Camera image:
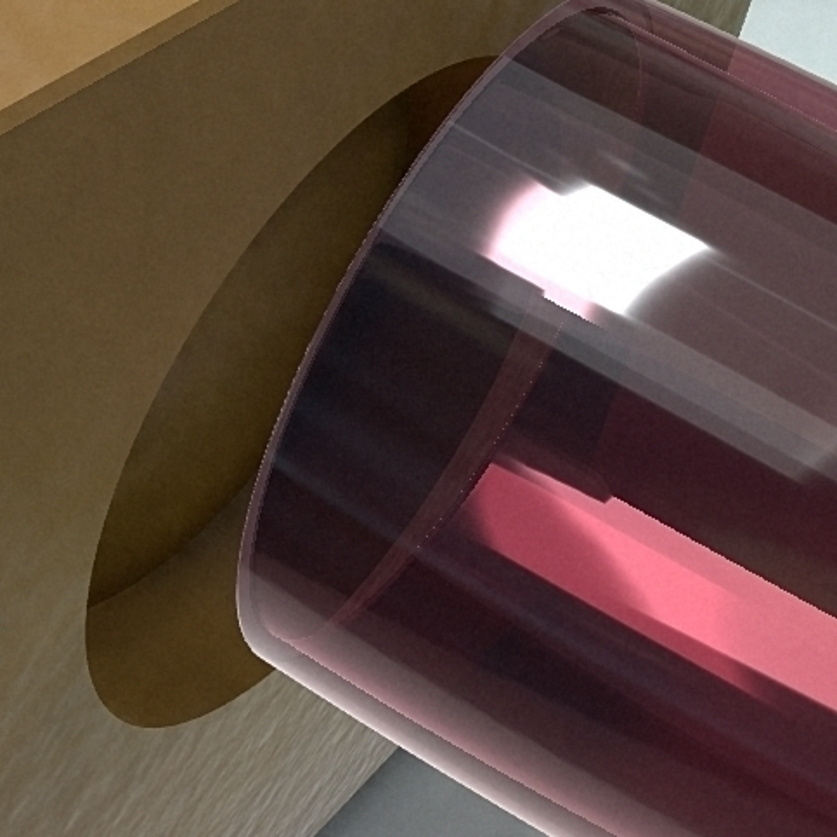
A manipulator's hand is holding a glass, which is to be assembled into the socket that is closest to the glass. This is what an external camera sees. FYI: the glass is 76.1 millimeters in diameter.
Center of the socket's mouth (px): (345, 416)
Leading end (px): (456, 346)
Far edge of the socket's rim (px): (447, 466)
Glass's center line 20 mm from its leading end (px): (625, 438)
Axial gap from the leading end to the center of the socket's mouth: 5.1 mm
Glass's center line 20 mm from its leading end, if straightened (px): (620, 442)
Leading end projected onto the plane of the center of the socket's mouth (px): (417, 323)
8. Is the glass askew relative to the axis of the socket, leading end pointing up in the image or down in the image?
Down
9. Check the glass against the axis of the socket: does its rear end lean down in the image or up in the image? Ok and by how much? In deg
1.8° up
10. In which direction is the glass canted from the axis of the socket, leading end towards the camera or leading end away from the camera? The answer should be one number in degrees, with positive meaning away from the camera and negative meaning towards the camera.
-2.7
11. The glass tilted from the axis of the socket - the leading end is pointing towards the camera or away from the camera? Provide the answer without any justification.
Towards
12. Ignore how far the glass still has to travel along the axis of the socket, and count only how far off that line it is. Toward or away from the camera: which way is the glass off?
Away from the camera
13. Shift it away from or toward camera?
Toward
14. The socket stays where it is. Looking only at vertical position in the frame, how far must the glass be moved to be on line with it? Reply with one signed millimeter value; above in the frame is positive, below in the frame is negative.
-12.1 mm
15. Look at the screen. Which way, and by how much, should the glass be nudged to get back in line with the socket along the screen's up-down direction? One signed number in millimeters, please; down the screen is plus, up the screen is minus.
+12.1 mm
